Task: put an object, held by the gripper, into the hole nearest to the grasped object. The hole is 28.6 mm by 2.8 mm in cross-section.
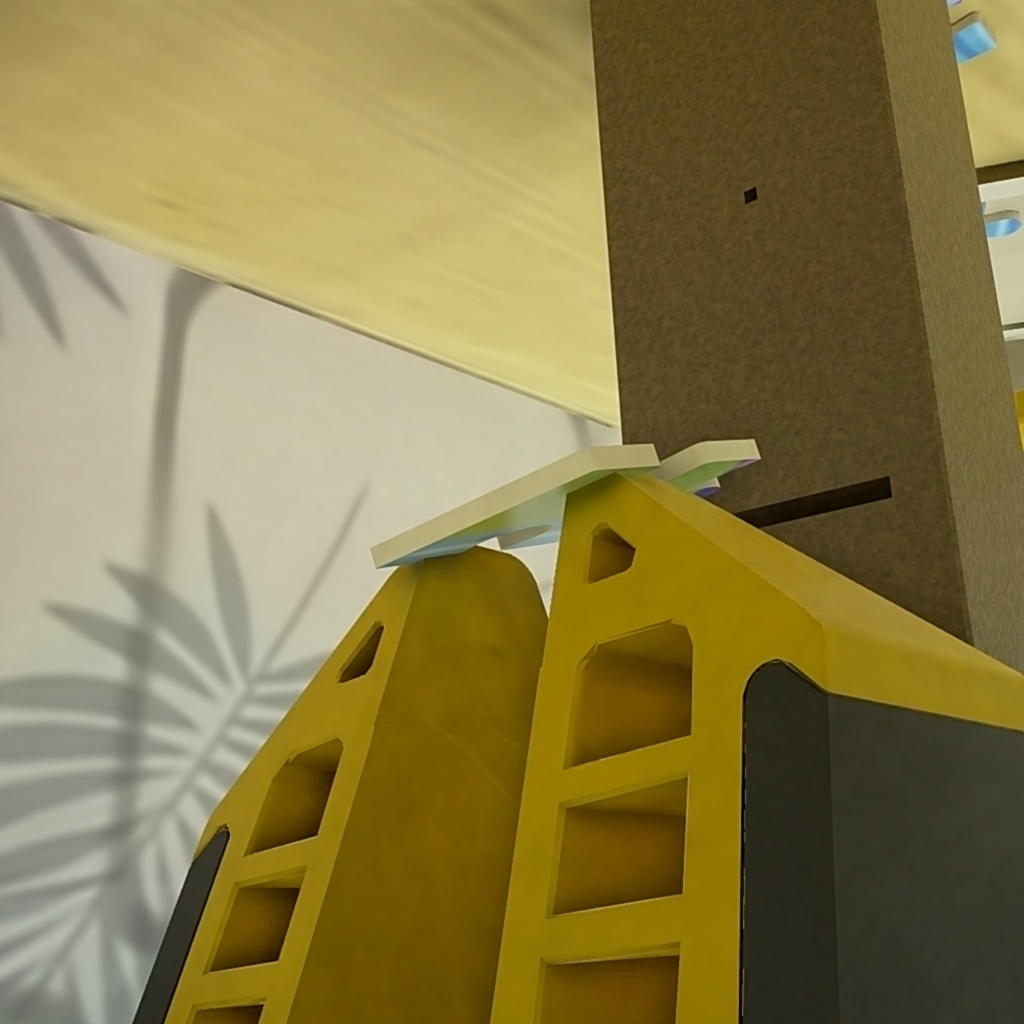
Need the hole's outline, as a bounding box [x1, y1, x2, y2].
[692, 475, 892, 543]

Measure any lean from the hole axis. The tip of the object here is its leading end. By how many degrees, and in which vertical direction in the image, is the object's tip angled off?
12° up

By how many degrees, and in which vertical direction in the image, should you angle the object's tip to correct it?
12° down

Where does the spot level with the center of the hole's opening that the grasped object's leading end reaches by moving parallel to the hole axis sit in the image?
[794, 521]

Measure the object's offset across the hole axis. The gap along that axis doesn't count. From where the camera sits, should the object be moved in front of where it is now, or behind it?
behind

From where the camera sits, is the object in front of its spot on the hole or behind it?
in front

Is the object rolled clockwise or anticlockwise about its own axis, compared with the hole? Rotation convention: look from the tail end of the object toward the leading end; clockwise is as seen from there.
Anticlockwise

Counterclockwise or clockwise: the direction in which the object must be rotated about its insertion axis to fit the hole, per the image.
clockwise

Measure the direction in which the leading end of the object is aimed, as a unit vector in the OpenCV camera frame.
[0.63, -0.07, 0.77]

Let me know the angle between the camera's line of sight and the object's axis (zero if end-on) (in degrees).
30 degrees

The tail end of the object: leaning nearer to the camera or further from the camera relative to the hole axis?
Nearer

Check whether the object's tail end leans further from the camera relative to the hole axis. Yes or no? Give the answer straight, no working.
No

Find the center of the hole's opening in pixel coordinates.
[786, 511]

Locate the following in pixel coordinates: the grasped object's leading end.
[699, 489]

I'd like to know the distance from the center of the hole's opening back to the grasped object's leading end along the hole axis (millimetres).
22 mm

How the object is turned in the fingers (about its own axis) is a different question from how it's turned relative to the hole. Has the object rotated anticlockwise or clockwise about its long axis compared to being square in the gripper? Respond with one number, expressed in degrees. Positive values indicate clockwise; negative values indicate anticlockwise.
1

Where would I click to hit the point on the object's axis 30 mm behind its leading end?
[539, 505]
